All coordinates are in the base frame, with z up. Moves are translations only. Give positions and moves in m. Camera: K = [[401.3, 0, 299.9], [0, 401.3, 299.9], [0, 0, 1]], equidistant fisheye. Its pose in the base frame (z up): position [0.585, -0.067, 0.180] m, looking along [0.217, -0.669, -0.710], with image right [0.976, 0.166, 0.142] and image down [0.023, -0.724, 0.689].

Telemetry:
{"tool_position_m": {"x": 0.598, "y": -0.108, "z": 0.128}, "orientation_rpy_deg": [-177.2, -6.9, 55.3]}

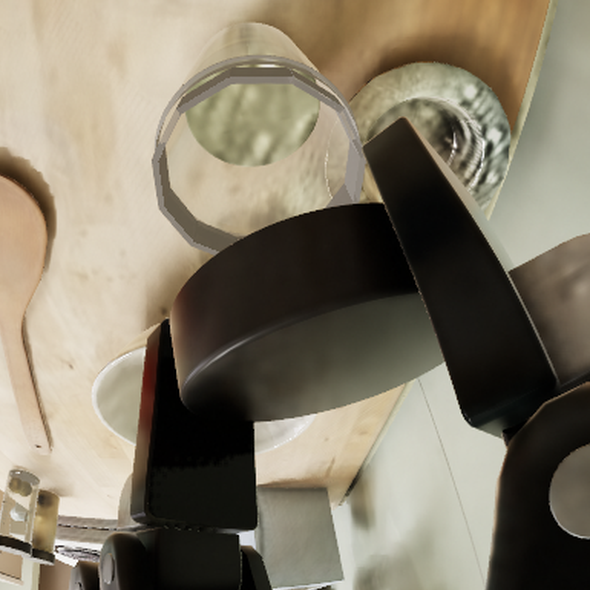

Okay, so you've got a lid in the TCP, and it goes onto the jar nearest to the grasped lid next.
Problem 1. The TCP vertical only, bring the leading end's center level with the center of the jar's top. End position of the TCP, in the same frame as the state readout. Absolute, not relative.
{"x": 0.598, "y": -0.108, "z": 0.102}
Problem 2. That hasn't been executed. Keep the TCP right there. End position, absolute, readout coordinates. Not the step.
{"x": 0.598, "y": -0.108, "z": 0.128}
